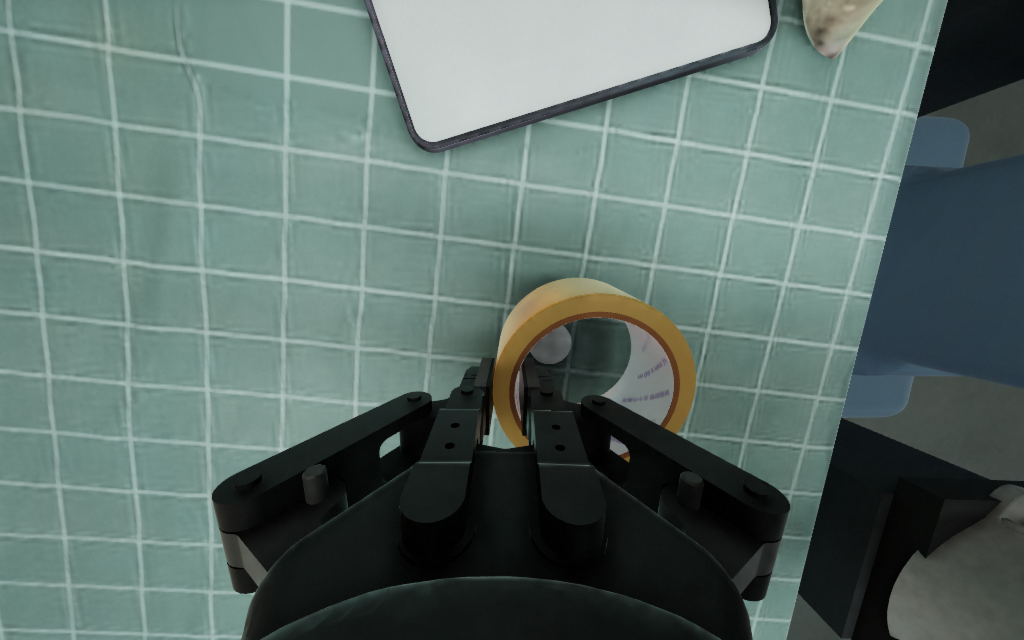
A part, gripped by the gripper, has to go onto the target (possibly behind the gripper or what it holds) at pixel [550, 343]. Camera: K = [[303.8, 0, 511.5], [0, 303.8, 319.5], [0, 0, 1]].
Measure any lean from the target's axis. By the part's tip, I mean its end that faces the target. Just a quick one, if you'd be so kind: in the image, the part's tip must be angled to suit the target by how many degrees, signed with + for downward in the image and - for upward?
+7°

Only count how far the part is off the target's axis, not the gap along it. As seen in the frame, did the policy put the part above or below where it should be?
Below

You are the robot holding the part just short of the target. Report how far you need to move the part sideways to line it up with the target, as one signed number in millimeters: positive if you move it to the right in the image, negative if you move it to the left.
-12.9 mm

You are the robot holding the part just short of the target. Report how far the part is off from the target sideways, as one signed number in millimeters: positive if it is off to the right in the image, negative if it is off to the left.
+12.9 mm

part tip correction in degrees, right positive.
-4

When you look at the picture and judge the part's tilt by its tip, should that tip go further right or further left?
The tip should go further left.
